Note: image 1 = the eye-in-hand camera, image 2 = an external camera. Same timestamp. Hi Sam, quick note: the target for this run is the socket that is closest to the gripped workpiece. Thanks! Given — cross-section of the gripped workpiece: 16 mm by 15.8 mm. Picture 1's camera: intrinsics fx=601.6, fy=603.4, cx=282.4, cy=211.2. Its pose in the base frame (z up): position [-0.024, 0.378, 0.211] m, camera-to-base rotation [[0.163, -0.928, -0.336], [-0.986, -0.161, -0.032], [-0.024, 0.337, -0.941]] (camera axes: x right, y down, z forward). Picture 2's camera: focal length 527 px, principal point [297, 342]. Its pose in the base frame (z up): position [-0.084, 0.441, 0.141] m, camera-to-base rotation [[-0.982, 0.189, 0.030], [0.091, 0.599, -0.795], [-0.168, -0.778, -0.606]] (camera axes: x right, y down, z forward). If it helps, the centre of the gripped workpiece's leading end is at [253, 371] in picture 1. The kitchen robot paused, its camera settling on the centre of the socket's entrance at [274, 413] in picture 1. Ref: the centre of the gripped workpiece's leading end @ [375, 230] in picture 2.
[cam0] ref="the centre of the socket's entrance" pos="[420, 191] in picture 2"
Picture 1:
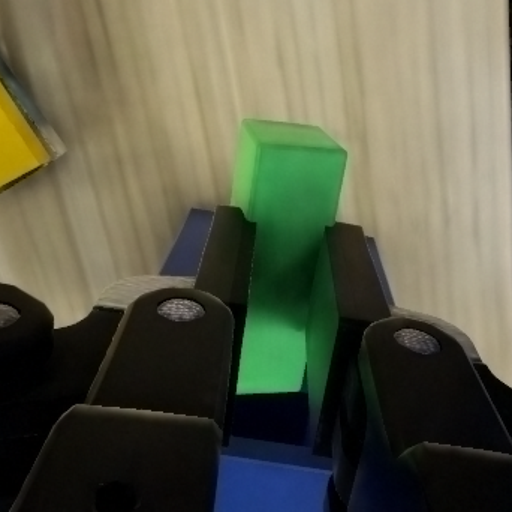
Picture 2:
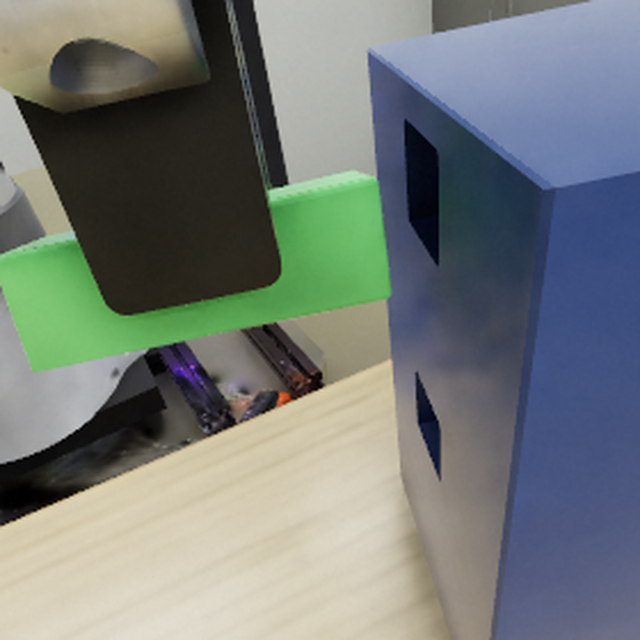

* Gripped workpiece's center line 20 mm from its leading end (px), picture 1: [268, 282]
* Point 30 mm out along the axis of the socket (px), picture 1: [300, 281]
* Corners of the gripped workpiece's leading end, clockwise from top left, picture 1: [209, 349], [281, 348], [301, 394], [220, 397]
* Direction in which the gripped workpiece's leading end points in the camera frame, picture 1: [-0.16, 0.93, 0.33]
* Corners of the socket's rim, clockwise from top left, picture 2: [403, 116], [438, 151], [439, 269], [408, 220]
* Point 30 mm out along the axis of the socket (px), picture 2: [217, 231]
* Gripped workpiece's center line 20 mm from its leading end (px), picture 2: [234, 259]
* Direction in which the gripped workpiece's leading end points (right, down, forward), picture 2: [0.98, -0.19, -0.03]
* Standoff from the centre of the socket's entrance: 8.0 mm
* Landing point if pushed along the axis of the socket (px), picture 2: [432, 218]
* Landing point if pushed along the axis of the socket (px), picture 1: [247, 403]
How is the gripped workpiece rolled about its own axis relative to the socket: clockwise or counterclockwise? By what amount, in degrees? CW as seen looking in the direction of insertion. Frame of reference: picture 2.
16° counterclockwise
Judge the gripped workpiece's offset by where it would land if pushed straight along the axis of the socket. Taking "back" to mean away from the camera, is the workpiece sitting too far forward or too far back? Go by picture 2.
too far forward
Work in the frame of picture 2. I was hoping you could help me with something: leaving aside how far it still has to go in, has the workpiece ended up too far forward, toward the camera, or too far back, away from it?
forward
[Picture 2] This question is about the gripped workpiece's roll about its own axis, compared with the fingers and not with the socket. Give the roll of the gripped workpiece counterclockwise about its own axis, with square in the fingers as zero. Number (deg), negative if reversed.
14
